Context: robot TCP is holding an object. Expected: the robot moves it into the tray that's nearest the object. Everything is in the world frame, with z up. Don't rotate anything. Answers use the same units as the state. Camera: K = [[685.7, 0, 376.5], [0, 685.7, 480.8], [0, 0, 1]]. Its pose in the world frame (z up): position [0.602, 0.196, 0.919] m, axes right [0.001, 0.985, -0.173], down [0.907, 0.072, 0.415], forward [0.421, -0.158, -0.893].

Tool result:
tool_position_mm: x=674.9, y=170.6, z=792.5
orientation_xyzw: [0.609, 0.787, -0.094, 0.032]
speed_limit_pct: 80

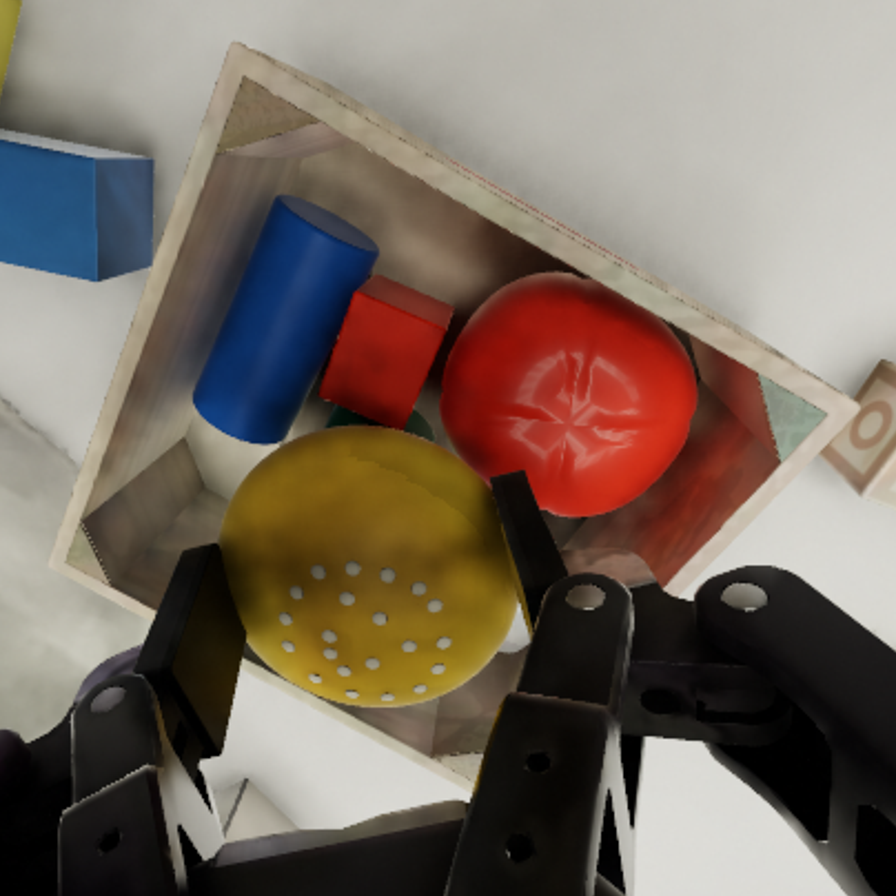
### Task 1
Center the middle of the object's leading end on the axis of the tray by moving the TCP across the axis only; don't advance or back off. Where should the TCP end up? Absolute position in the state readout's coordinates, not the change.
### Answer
x=661.4, y=173.5, z=792.5

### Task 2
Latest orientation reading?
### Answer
[0.609, 0.787, -0.094, 0.032]

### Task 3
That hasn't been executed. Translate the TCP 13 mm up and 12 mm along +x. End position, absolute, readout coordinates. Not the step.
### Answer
x=686.9, y=170.6, z=805.5
